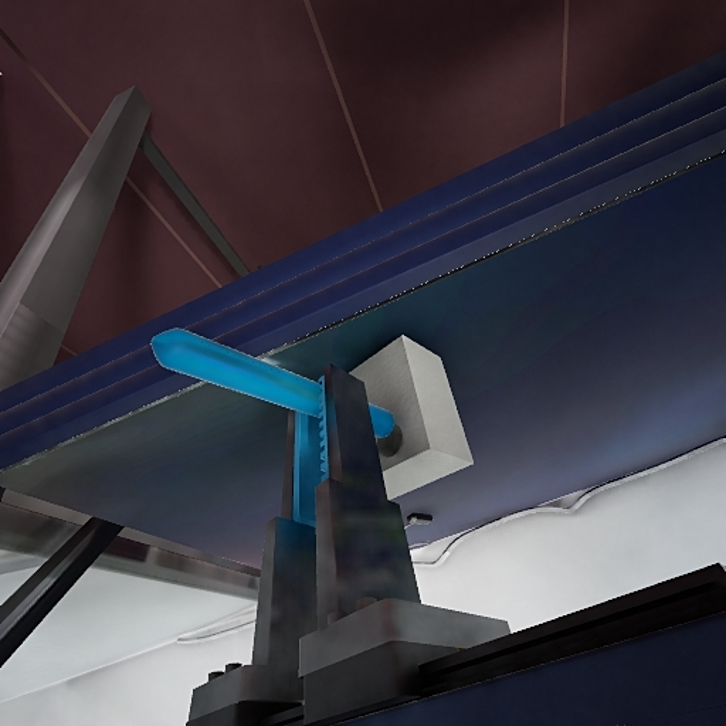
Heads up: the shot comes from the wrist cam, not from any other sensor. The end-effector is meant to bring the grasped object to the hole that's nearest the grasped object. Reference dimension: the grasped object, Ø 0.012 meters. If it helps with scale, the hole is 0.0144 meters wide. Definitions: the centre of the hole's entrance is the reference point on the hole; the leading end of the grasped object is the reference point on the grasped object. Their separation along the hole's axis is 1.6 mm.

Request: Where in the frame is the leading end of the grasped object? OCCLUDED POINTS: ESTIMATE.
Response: (384, 424)
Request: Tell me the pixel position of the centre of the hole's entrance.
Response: (389, 440)
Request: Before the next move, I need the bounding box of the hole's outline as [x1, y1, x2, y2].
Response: [376, 423, 402, 457]
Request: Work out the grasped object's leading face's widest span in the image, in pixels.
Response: 28 px
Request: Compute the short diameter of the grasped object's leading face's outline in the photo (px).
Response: 20 px
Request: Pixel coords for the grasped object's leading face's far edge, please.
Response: (374, 421)
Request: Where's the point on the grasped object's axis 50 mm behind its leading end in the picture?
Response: (287, 389)
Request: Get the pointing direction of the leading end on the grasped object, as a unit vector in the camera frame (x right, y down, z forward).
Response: [0.70, 0.34, 0.63]
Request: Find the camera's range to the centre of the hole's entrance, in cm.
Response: 16.9 cm
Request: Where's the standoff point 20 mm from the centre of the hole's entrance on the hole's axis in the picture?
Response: (355, 428)
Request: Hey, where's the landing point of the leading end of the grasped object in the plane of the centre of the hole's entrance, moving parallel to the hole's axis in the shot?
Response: (386, 425)
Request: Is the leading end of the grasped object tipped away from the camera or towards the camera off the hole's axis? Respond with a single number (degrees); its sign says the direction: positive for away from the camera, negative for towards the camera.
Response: 0
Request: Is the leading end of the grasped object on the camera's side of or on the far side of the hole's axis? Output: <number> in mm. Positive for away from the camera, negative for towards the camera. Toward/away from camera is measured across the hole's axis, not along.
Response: 4
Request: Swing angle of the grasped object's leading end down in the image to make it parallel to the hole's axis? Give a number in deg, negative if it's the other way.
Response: 0
